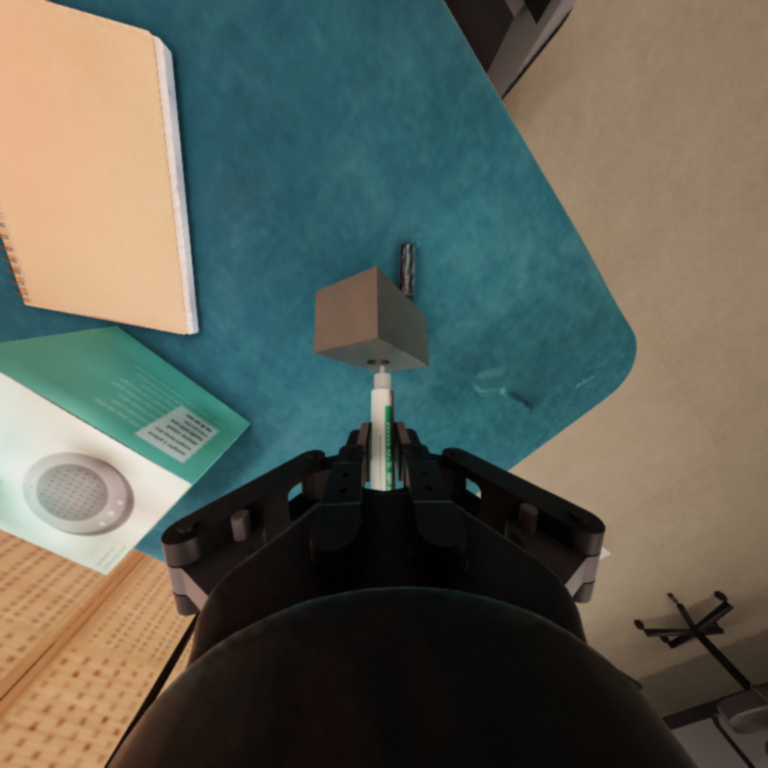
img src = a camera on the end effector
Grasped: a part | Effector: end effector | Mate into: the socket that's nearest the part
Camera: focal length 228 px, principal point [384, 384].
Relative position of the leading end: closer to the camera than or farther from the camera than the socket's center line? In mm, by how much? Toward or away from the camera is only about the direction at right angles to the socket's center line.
Unclear from this view: probably between 5.0 mm closer and 9.0 mm farther. I'd look again from closer, or from another side.

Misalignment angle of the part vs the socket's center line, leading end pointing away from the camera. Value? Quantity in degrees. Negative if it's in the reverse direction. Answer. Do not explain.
5

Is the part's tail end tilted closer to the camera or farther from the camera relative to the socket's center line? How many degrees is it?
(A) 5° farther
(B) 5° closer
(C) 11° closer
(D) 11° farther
B

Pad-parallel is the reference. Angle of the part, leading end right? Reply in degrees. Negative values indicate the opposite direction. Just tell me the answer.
0

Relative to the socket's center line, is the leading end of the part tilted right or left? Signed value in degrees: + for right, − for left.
0
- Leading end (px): [382, 365]
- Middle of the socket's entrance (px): [378, 362]
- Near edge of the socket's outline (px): [378, 359]
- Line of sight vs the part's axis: 71°
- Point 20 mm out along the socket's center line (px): [378, 388]
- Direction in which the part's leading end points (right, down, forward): [-0.01, -0.97, 0.25]
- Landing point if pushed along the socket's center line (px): [382, 361]
